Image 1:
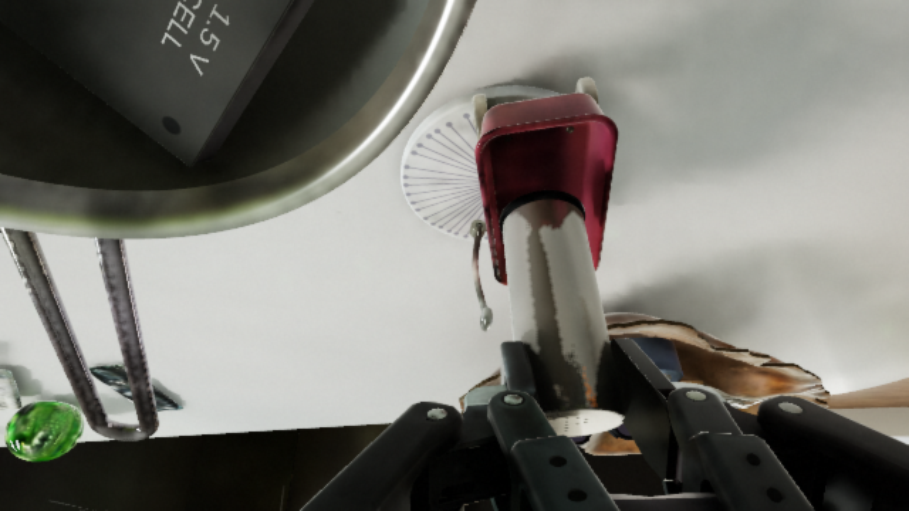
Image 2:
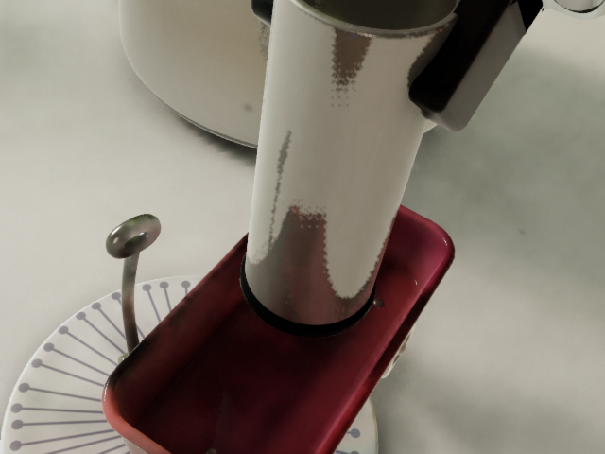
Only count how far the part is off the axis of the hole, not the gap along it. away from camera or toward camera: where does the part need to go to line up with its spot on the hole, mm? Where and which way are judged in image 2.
toward camera, 6.1 mm
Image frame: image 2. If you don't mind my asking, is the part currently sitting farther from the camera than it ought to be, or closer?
farther
